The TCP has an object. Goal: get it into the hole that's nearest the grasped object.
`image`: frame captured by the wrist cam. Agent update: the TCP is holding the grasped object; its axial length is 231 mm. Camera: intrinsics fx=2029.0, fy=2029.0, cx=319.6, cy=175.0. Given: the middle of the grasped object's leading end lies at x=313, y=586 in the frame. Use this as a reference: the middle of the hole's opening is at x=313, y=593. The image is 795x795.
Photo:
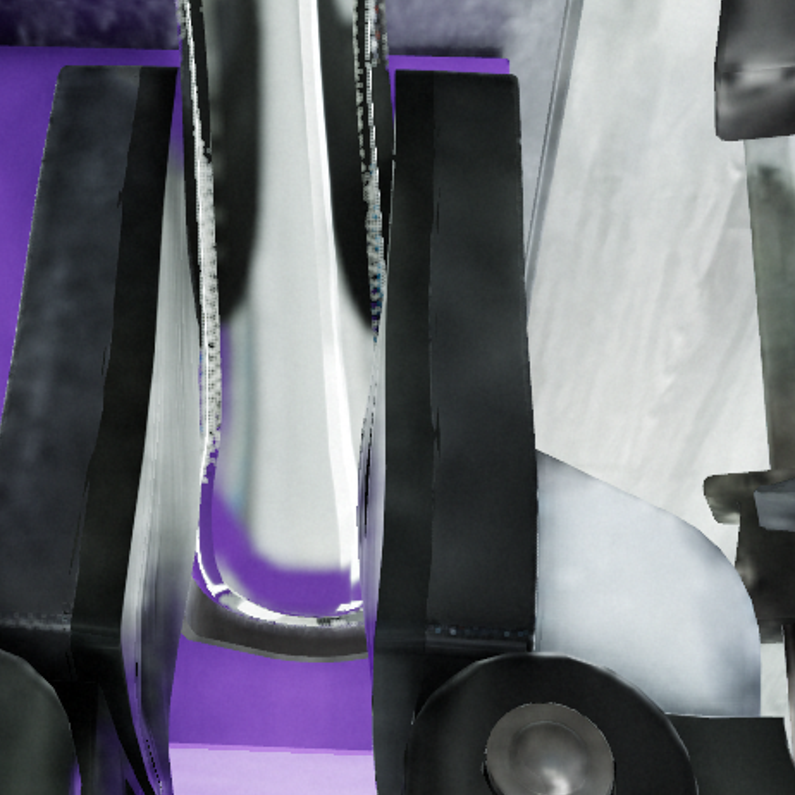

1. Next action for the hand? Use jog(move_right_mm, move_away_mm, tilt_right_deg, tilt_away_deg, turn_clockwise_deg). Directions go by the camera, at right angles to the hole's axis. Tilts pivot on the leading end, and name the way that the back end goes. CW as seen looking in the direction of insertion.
jog(-0.1, 0.1, -1, -1, 0)
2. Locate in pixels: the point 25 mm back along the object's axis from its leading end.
x=307, y=471
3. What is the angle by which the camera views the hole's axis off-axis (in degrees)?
18
